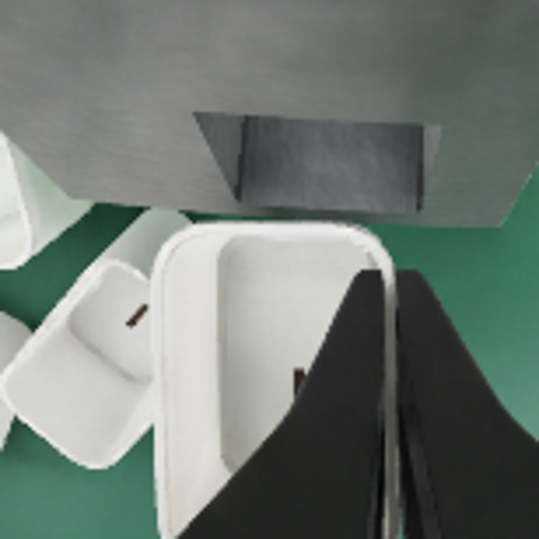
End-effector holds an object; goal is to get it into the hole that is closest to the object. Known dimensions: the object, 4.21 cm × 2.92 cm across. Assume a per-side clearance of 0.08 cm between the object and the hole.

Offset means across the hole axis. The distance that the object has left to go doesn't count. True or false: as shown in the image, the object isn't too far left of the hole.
False

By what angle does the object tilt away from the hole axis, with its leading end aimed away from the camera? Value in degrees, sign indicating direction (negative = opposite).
-14

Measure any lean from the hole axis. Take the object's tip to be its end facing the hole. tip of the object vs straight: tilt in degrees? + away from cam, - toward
-14°

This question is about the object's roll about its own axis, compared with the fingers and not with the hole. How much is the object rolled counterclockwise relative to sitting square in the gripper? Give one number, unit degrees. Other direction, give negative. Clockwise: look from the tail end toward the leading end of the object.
0
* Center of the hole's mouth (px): (323, 171)
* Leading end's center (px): (286, 222)
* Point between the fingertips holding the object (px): (388, 305)
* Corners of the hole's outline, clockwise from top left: (191, 111), (442, 125), (421, 214), (236, 203)
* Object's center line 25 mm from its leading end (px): (289, 395)
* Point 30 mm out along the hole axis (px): (309, 379)
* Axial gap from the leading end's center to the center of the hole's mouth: 7.9 mm
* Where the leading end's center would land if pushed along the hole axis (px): (291, 169)
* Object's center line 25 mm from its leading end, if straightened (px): (273, 398)
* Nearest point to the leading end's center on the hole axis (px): (319, 224)
